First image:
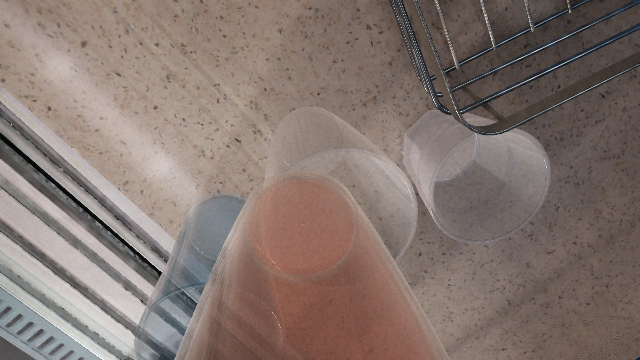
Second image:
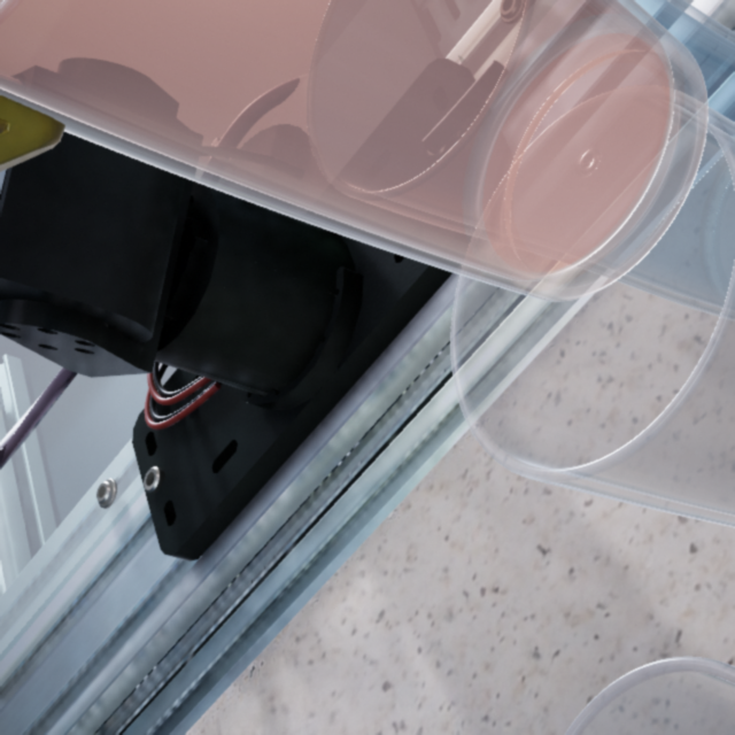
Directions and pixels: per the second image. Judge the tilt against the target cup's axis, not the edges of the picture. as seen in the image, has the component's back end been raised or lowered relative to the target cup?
it's been raised.
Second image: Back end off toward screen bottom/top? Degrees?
Toward screen top, 4°
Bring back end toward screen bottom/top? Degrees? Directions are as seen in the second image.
Toward screen bottom, 4°
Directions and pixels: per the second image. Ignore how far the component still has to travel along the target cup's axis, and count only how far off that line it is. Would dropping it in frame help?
Yes
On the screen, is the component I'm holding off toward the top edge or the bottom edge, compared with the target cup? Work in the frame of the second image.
top
